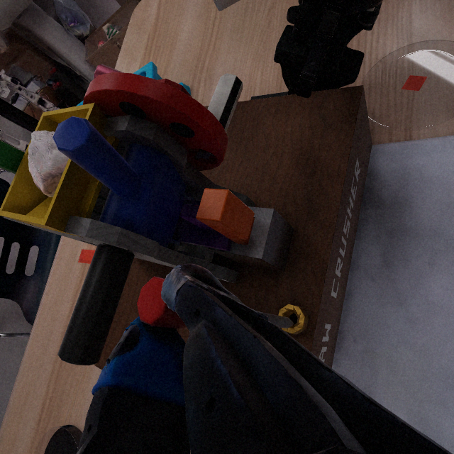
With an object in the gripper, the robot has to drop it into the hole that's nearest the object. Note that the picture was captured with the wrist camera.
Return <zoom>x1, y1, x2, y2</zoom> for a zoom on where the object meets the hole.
<zoom>240, 280, 340, 380</zoom>
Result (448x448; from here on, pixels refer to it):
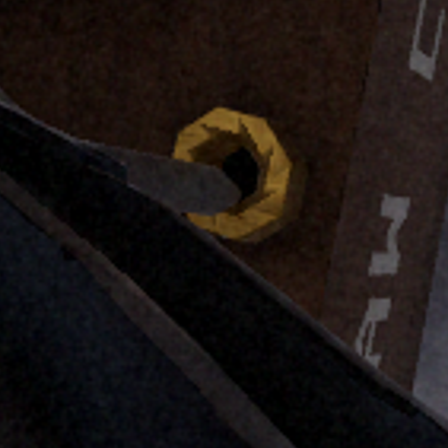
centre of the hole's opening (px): [228, 172]
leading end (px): [234, 194]
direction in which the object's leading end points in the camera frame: [0.61, 0.31, 0.73]
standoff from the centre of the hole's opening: 2.6 mm
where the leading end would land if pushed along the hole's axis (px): [240, 195]
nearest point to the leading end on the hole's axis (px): [222, 171]
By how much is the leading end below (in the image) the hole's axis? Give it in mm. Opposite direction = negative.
2.6
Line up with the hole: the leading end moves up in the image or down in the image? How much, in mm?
up, 2.6 mm
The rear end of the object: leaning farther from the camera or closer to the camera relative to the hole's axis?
farther
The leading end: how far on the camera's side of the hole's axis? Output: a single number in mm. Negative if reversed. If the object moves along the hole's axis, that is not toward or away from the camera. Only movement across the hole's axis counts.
1.8
